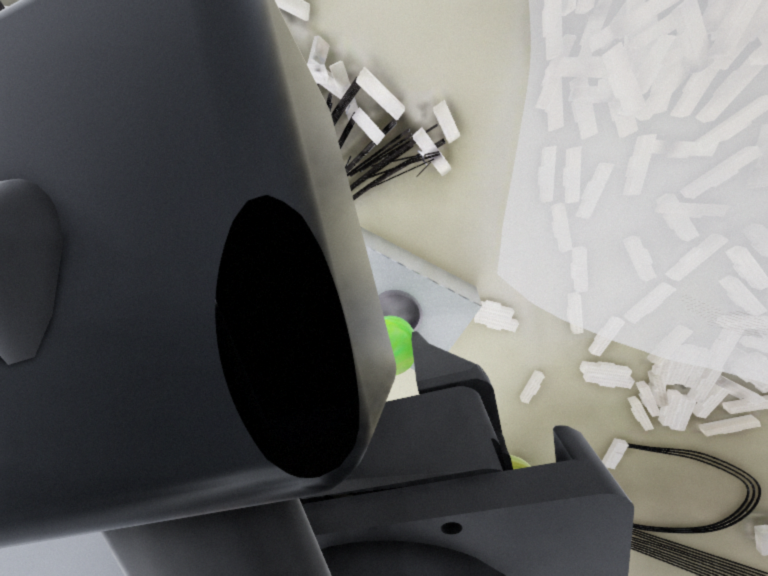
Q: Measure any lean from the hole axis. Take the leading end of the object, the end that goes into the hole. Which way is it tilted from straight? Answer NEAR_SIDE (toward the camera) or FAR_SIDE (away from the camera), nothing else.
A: FAR_SIDE
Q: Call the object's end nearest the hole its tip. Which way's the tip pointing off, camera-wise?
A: Away from the camera.
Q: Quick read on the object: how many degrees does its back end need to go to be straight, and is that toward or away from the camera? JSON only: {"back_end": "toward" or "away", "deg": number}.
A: {"back_end": "away", "deg": 10}
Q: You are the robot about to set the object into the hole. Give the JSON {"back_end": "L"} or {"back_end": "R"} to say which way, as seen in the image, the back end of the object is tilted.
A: {"back_end": "R"}
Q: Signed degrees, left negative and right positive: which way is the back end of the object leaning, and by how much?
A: +5°
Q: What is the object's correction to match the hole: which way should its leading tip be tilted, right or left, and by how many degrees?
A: Right, 5 degrees
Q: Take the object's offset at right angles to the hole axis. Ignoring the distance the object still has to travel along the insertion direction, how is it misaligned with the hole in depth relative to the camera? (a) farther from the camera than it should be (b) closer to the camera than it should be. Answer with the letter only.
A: a
